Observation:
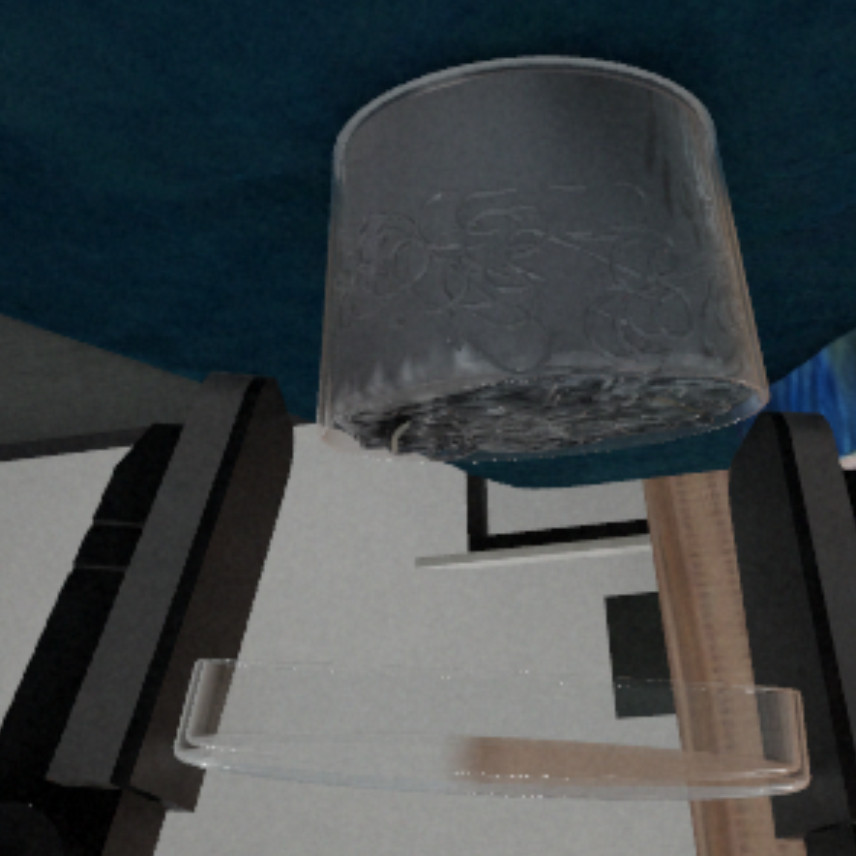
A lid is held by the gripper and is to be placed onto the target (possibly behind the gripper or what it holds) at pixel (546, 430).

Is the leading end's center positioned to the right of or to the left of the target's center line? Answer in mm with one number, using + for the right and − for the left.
-6.9
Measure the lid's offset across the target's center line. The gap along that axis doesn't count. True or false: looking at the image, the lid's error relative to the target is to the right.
False
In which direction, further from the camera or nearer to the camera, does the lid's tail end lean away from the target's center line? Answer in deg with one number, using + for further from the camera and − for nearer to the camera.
-6
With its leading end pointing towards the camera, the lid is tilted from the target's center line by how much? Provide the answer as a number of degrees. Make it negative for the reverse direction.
-6
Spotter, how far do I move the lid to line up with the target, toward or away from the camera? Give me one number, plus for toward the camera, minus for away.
-10.4 mm
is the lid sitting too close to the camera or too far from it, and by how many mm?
too close to the camera, 10.4 mm
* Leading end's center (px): (501, 676)
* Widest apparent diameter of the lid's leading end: 603 px
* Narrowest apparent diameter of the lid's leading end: 10 px
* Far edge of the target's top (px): (543, 461)
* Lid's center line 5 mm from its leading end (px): (496, 737)
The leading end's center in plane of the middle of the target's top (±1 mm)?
No
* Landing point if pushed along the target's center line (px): (490, 420)
